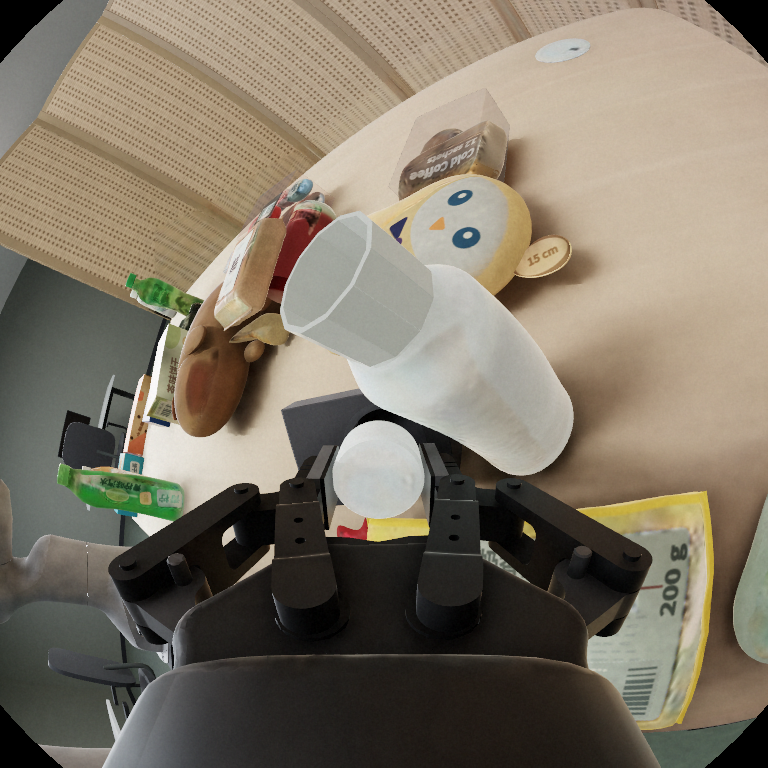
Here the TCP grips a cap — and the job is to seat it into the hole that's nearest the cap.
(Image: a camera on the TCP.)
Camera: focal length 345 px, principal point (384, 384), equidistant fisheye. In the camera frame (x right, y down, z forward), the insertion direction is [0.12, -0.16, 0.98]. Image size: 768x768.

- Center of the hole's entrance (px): (387, 446)
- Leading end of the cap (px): (379, 458)
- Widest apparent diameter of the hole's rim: 78 px
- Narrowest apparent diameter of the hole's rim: 72 px
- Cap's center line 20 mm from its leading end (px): (378, 476)
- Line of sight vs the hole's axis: 21 degrees
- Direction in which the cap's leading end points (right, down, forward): [0.02, -0.17, 0.99]
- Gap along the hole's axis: 11 mm
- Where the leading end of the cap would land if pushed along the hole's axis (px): (382, 449)
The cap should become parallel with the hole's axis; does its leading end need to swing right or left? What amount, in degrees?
Right, 6 degrees
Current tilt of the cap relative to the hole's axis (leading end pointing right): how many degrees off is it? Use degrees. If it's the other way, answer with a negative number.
-6
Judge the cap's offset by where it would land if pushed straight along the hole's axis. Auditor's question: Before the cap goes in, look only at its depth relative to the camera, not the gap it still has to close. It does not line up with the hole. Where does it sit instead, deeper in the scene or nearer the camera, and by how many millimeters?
Deeper in the scene, 3 mm
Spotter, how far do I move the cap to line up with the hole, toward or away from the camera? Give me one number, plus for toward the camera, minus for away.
+3 mm
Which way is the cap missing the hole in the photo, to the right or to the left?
It's missing it to the left.
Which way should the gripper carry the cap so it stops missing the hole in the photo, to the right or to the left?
It should carry it to the right.
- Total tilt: 6 degrees
